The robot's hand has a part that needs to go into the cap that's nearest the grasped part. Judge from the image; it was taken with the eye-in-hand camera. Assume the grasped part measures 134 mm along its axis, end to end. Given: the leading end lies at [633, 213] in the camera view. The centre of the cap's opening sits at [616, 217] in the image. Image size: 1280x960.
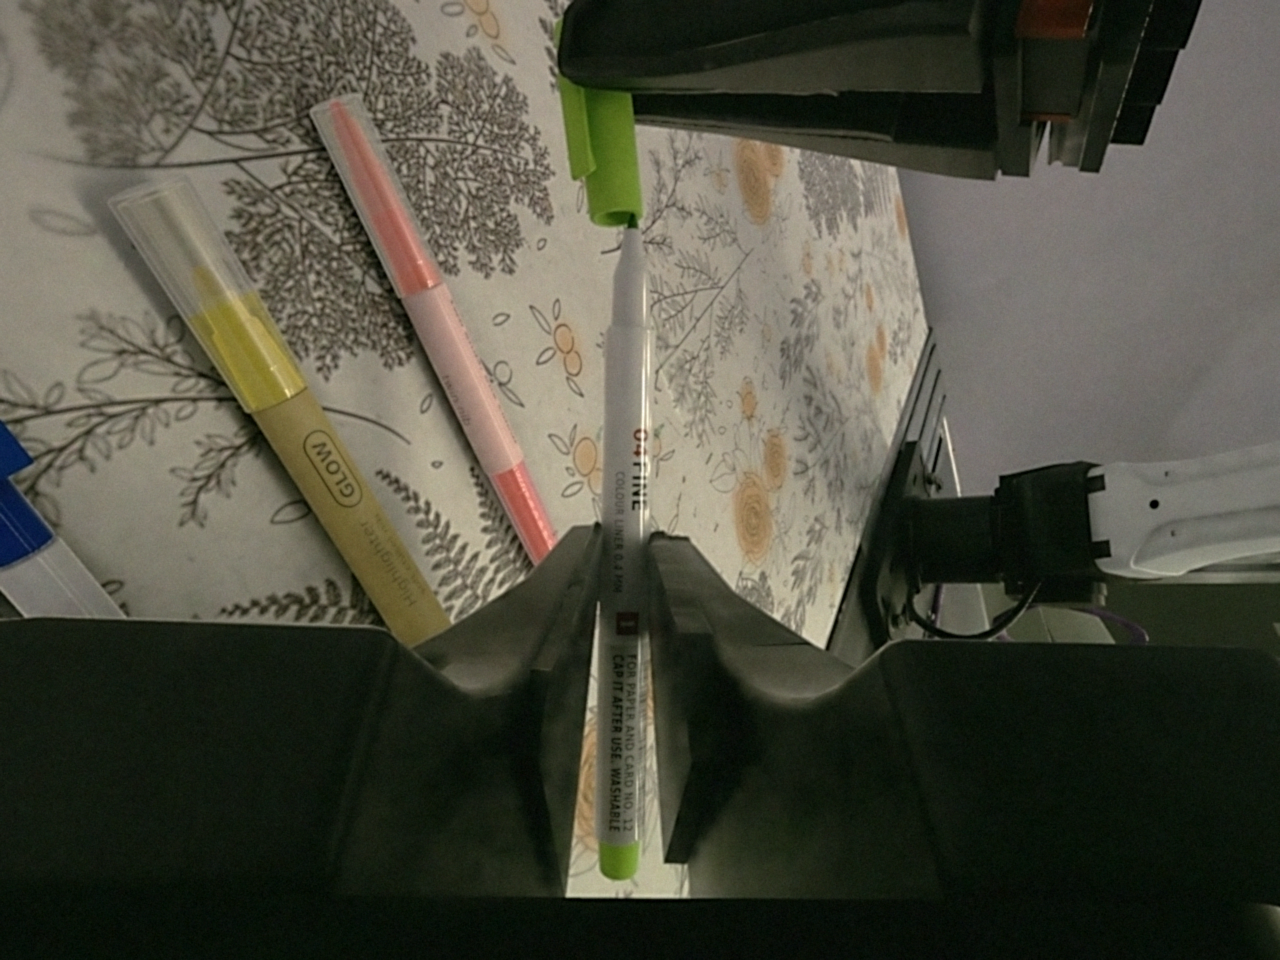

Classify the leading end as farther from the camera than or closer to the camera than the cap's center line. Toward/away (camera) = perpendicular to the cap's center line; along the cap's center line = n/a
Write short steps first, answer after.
Leading end at [633, 213], cap at [616, 217]
Gap along the axis ≈ 0.5 mm
Pushed straight in, it lands at [632, 210]
Its miss has a component of 5.2 px closer to the camera
Scale that way ≈ 1.68 px/mm
Offset = 5.2 / 1.68 = 3.1 mm
Answer: closer

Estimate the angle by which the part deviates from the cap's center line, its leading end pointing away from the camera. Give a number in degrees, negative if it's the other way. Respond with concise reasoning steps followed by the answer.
If it were straight, the part would be seen about 71° from end-on
It's seen about 71° from end-on
Its back end leans 71 - 71 = 0°
Answer: 0

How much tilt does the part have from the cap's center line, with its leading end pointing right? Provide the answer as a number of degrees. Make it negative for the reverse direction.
+8
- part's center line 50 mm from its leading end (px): [627, 461]
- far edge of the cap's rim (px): [617, 224]
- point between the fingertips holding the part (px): [624, 526]
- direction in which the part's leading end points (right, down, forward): [0.02, -1.00, -0.02]
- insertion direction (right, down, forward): [-0.11, -0.99, -0.02]
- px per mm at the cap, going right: 4.9
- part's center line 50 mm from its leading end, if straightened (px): [660, 460]
